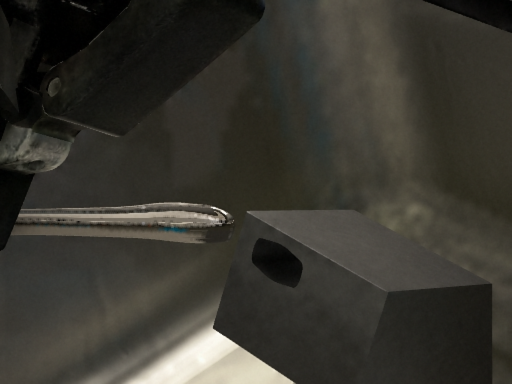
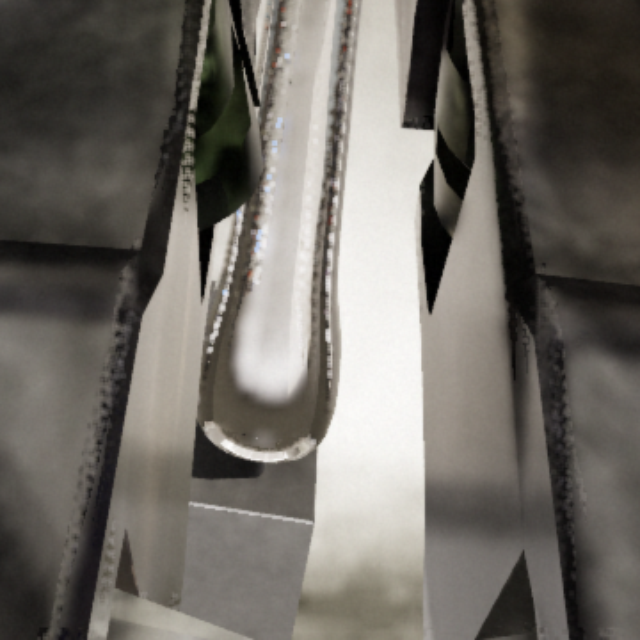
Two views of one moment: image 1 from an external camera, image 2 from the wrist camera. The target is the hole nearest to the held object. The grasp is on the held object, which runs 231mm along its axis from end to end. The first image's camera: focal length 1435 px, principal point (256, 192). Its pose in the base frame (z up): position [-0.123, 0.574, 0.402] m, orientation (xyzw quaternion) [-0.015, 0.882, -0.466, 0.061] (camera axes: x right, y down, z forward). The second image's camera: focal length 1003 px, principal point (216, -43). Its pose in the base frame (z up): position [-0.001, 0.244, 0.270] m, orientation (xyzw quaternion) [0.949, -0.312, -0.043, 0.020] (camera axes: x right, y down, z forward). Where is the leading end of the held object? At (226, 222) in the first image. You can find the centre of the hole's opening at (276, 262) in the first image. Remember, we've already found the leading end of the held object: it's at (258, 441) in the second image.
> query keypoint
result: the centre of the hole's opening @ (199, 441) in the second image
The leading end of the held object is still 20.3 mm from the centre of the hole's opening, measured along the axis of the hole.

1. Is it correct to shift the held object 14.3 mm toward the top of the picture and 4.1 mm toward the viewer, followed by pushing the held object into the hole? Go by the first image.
No. That move goes the wrong way. Move the held object 14.3 mm toward the bottom of the picture and 4.1 mm toward the viewer. Then guide it straight in.
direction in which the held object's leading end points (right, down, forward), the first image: [0.68, 0.02, 0.73]
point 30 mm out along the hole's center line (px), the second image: (208, 329)
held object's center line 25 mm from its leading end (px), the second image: (271, 339)
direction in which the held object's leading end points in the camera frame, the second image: [-0.05, 0.83, 0.55]
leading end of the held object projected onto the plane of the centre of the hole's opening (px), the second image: (248, 514)
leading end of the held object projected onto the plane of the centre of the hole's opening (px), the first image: (266, 222)
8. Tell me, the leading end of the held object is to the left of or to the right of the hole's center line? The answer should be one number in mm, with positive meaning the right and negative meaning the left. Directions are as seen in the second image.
9.5
